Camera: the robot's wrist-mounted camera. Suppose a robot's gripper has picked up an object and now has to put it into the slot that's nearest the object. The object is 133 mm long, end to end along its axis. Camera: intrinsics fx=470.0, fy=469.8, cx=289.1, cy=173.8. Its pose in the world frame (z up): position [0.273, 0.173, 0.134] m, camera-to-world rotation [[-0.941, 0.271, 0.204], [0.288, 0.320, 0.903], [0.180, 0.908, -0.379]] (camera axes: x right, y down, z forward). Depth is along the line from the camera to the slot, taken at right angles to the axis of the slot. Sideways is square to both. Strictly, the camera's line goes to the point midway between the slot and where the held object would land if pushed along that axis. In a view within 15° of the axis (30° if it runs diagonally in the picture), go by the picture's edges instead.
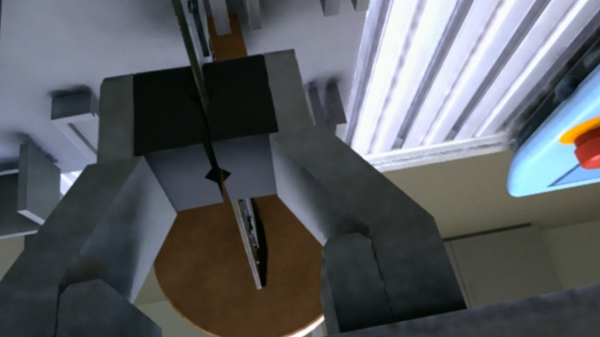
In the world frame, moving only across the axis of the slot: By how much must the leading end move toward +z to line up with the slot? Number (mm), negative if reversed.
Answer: -4.3
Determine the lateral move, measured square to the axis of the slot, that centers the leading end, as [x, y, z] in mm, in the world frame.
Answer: [-0.4, 0.1, -4.3]
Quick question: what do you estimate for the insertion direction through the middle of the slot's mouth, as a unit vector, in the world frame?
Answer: [0.28, 0.96, 0.00]
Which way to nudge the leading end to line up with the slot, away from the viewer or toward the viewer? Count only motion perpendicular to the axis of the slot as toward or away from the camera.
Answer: away
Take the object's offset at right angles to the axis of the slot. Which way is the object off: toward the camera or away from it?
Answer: Toward the camera, 4.1 mm.
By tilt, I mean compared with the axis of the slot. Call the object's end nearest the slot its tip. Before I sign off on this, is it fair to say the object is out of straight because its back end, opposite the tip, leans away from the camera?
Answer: Yes
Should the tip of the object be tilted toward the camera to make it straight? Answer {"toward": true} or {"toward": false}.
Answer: {"toward": false}
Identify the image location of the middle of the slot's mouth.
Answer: x=254, y=234
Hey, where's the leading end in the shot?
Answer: x=253, y=242
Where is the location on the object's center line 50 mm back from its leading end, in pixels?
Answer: x=221, y=127
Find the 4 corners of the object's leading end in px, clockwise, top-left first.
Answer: x=245, y=202, x=249, y=201, x=261, y=288, x=257, y=289
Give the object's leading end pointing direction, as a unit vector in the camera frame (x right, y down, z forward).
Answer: [0.07, 0.60, 0.80]
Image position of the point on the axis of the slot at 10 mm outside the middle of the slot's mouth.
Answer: x=251, y=224
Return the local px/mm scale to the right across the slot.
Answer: 3.3
